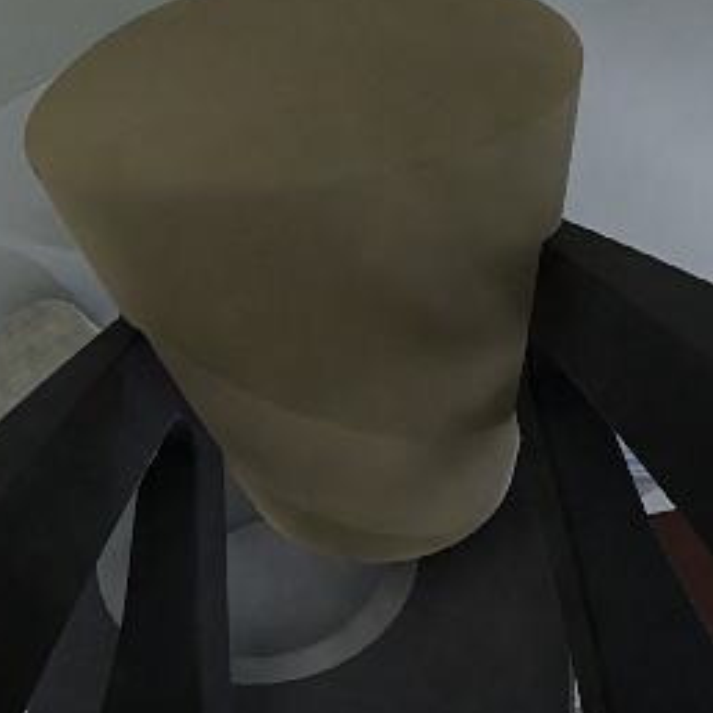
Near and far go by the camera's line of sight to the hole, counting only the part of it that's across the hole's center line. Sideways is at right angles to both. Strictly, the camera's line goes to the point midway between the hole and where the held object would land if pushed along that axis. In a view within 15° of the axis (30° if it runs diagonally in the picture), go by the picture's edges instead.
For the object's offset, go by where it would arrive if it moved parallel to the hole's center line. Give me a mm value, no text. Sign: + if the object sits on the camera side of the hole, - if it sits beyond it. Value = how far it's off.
-2.4

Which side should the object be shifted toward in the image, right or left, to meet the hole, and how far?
Left, 25.2 mm

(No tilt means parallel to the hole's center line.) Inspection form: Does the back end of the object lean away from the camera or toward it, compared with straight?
The back end leans 2° away from the camera.

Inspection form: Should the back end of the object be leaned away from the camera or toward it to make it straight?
The back end should be leaned 2° toward the camera.
